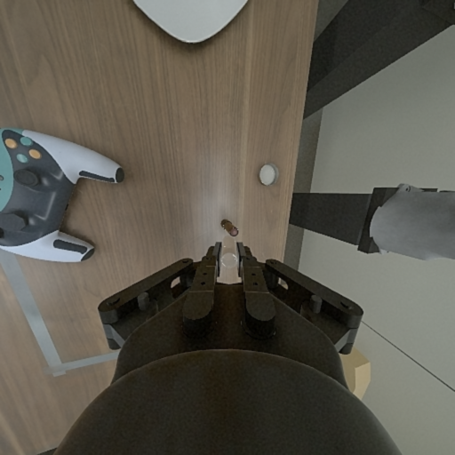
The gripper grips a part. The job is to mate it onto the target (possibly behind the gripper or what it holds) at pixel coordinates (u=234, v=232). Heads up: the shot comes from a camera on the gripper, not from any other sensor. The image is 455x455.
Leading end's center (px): [228, 241]
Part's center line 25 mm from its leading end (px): [229, 249]
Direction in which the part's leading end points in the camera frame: [0.01, -0.26, 0.96]
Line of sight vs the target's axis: 24.3 degrees
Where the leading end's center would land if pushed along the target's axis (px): [225, 237]

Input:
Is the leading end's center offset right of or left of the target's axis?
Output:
Left

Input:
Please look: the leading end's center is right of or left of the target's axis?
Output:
Left

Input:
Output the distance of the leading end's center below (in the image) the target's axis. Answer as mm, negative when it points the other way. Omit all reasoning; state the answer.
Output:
6.2

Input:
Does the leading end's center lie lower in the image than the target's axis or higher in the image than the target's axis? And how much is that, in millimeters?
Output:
6.2 mm lower

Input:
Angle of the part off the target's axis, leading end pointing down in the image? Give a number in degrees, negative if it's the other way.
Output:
-0.6

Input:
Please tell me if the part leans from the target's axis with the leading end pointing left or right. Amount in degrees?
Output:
14.9 degrees right

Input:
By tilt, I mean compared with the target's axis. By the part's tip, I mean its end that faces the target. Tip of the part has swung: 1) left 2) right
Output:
2
